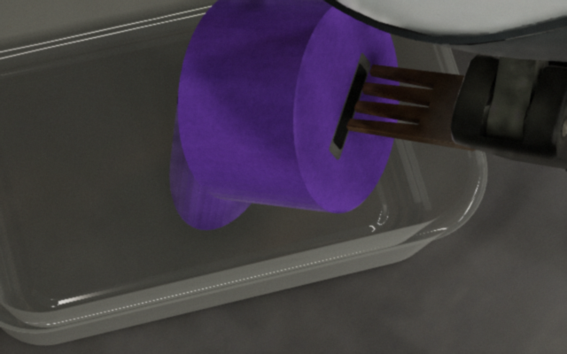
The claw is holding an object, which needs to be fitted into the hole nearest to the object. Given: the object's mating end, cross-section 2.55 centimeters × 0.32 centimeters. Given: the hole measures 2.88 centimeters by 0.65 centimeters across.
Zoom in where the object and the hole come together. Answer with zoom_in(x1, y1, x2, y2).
zoom_in(290, 0, 500, 210)
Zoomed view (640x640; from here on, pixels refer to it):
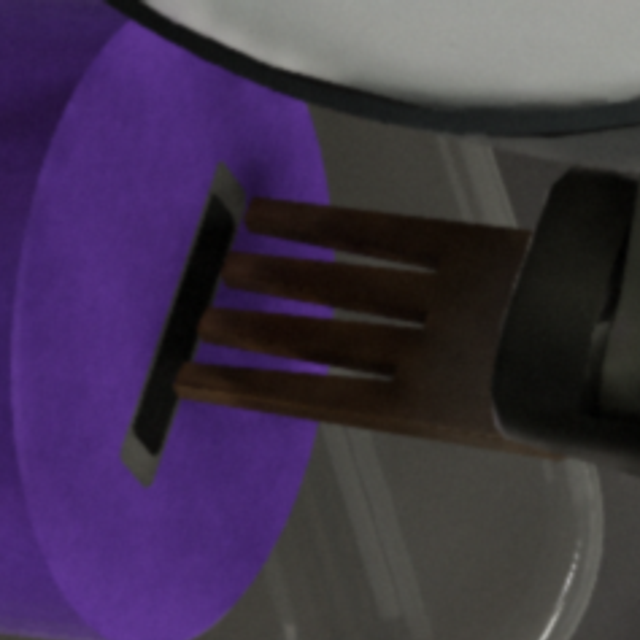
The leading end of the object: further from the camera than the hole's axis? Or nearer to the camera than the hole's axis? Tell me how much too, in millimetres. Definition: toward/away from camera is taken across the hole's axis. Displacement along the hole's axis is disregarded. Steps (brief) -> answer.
Leading end at (214, 296), hole at (184, 324)
Gap along the axis ≈ 4.5 mm
Pushed straight in, it lands at (176, 292)
Its miss has a component of 11.6 px nearer to the camera
Scale that way ≈ 4.62 px/mm
Offset = 11.6 / 4.62 = 2.5 mm
Answer: 2.5 mm nearer
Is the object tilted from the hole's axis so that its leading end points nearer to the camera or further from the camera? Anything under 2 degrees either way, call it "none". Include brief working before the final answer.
Leading end at (214, 296)
20 mm back along its center line: (390, 322)
If it were straight, that would be at (386, 310)
The difference has a component of 5.1 px further from the camera
At about 4.4 px/mm, that's 5.1 / 4.4 = 1.2 mm
Its tail end leans asin(1.2 / 20) = 3° that way, so its leading end points nearer to the camera
Answer: nearer
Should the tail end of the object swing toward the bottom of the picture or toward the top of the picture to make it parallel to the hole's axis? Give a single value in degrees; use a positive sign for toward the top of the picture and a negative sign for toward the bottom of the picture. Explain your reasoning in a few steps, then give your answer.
Leading end at (214, 296)
20 mm back along its center line: (390, 322)
If it were straight, that would be at (386, 310)
The difference has a component of 11.2 px toward the bottom of the picture
At about 9.84 px/mm, that's 11.2 / 9.84 = 1.1 mm
Its tail end leans asin(1.1 / 20) = 3° that way, so its leading end points toward the top of the picture
Answer: 3
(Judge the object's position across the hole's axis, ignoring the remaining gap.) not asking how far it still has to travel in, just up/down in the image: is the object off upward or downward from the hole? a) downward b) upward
b
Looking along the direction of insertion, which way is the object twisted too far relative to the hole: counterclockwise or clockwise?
clockwise
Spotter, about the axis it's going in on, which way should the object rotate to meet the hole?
Counterclockwise
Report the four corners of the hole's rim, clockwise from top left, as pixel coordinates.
(213, 190), (236, 221), (156, 460), (131, 431)
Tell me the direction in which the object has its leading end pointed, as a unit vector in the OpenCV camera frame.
[-0.88, -0.15, 0.46]
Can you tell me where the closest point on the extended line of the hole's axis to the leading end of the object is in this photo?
(223, 328)
